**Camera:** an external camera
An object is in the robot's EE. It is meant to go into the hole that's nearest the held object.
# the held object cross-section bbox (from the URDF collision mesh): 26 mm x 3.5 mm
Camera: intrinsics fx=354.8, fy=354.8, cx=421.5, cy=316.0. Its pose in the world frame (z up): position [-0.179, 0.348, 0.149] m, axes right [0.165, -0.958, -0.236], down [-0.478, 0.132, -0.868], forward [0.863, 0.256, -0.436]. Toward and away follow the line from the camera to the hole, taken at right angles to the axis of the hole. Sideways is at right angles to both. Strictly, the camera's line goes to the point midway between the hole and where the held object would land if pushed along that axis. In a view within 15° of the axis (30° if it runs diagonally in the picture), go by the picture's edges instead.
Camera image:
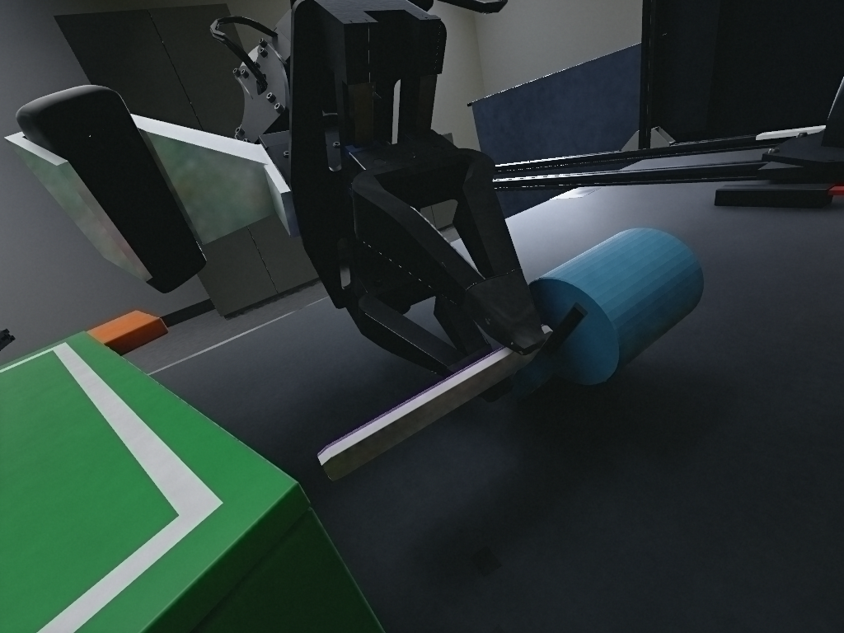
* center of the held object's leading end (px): (538, 343)
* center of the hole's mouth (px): (561, 333)
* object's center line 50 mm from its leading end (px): (425, 409)
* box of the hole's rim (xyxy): [543, 306, 584, 355]
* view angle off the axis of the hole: 49.2°
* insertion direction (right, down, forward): [0.81, -0.42, 0.40]
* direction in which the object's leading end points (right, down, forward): [0.84, -0.39, 0.37]
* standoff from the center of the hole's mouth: 7 mm
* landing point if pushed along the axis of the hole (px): (551, 335)
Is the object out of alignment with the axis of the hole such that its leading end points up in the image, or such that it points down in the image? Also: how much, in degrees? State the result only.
down, 2.6°
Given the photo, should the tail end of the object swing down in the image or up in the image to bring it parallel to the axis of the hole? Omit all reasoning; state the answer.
down
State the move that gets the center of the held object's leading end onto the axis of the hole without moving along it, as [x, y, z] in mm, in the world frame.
[-3.5, -3.3, 2.6]
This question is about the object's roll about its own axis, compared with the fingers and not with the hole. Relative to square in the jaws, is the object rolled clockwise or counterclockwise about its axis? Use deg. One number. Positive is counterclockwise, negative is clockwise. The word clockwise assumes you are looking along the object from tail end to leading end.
-1.0
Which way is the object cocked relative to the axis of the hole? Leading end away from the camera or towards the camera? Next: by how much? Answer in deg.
towards, 1.3°
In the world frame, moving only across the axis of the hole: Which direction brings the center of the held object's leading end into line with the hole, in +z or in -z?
+z
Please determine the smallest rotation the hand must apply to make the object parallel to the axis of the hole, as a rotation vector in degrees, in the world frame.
[-1, -1, 3]
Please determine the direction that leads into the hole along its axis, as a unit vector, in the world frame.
[0.68, -0.73, 0.00]
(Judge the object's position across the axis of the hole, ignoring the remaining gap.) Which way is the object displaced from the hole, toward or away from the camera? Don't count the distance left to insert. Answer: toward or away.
away
